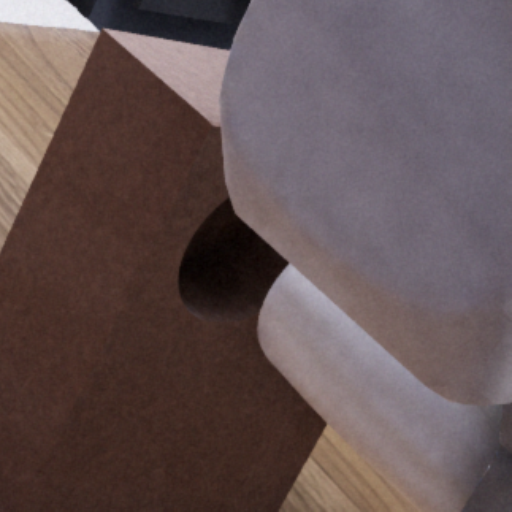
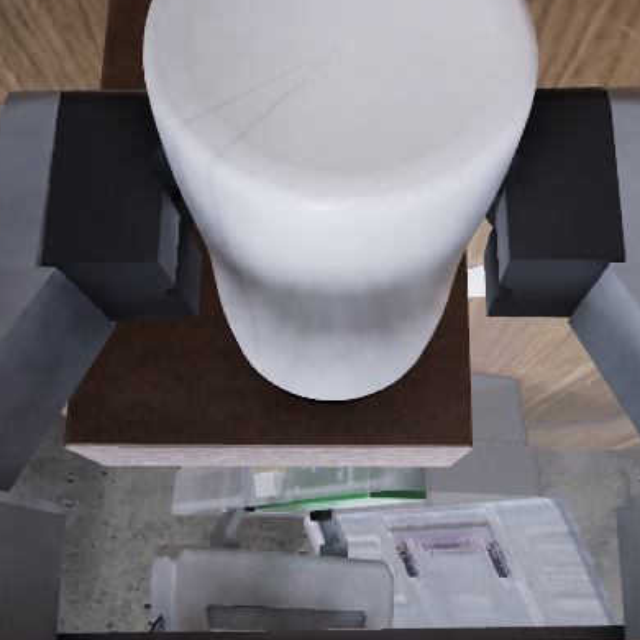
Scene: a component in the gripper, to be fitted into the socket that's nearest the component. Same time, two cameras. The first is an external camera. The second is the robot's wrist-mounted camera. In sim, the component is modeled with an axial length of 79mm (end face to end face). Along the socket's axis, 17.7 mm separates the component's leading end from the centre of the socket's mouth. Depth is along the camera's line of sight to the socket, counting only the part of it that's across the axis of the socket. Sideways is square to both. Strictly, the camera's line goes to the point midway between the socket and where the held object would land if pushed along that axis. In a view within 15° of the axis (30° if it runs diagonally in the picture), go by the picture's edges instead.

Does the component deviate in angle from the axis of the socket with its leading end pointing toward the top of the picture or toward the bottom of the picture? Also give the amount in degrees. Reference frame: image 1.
up, 1°
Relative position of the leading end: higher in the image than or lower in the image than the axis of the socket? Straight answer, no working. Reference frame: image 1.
higher
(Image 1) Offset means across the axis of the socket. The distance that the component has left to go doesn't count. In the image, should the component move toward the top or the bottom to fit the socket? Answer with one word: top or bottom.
bottom
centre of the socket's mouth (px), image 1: (256, 250)
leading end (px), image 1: (331, 294)
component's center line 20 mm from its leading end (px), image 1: (413, 371)
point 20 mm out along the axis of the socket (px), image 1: (331, 319)
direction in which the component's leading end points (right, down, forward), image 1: [-0.49, -0.52, 0.70]
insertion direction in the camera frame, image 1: [-0.49, -0.51, 0.71]
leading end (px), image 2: (333, 311)
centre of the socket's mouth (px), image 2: (332, 318)
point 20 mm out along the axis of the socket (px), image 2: (333, 286)
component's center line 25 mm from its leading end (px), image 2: (335, 260)
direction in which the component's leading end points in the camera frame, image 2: [-0.07, 0.32, 0.95]
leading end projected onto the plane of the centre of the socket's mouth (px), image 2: (332, 337)
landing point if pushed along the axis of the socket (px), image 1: (265, 233)
